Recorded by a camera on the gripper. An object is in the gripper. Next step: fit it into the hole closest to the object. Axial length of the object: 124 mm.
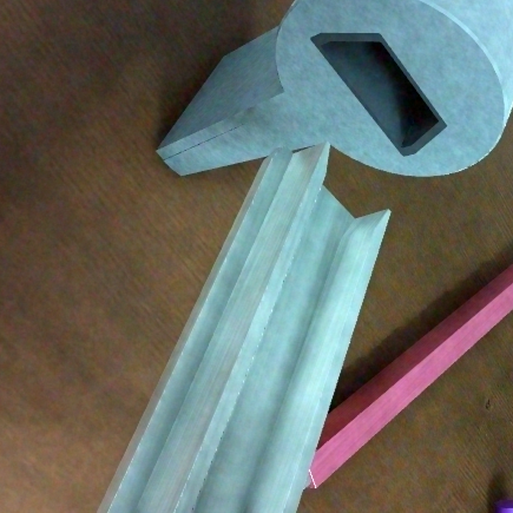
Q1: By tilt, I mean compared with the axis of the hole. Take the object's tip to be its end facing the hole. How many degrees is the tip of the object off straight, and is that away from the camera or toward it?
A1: 4°, away from the camera
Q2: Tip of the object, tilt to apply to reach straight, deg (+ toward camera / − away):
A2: 4°
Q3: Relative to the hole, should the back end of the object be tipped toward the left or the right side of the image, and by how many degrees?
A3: Toward the left side, 5 degrees
